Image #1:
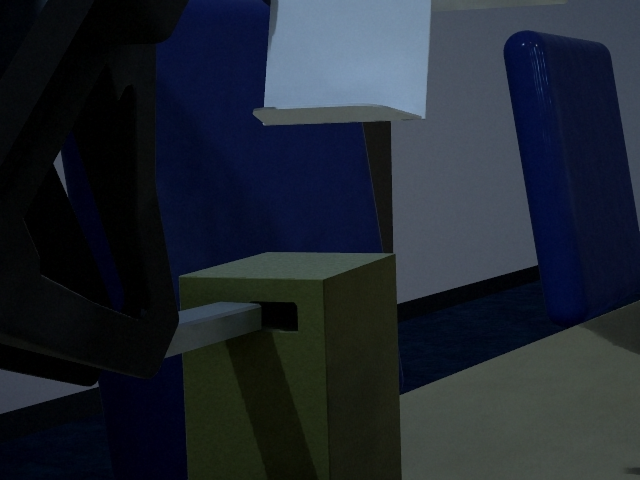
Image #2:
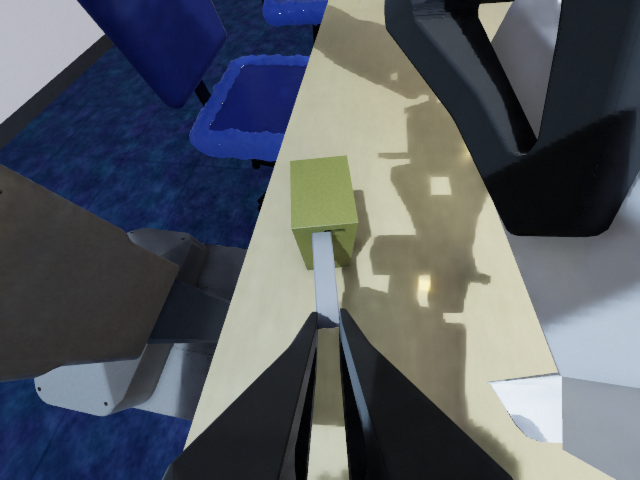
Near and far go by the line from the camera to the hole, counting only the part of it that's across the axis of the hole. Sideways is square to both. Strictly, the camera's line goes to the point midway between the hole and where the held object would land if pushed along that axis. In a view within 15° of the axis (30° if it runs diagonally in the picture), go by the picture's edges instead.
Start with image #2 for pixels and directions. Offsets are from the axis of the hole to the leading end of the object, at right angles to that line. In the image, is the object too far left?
Yes

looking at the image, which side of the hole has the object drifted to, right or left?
left

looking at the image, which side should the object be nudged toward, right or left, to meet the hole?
right

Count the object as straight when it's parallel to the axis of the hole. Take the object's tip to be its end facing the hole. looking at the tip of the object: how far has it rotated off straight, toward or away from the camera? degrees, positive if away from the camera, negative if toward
+3°

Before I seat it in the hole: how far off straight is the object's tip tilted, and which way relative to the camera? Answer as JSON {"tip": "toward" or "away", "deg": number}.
{"tip": "away", "deg": 3}

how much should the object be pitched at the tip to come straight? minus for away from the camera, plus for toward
+3°
